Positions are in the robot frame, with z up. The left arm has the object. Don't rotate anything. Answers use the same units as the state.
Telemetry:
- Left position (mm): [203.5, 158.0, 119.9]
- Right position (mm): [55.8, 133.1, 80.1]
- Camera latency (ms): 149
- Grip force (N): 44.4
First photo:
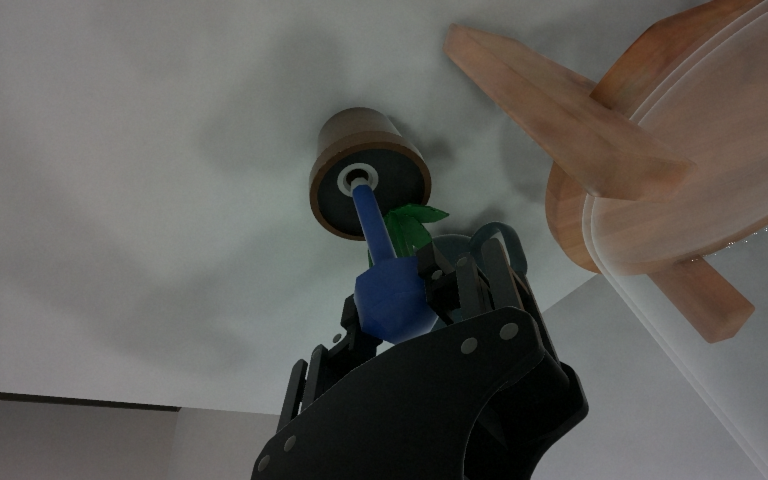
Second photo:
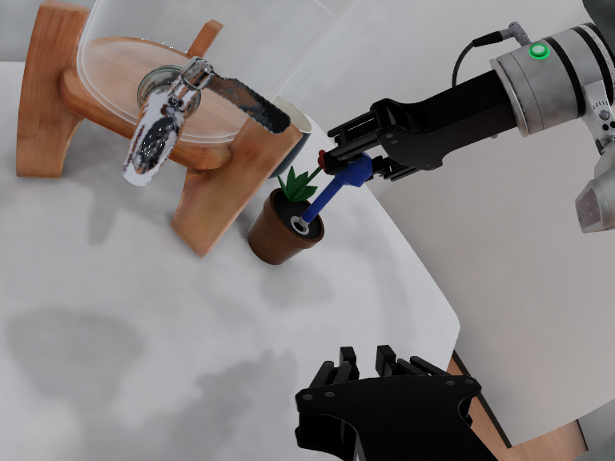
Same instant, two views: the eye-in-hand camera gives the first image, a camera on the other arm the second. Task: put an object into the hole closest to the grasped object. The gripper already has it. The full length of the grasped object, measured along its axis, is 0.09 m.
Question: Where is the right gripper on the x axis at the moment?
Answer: 55.8 mm
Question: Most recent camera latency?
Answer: 149 ms
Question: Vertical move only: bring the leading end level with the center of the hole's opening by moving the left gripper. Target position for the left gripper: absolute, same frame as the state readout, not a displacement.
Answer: [203.5, 158.0, 116.8]
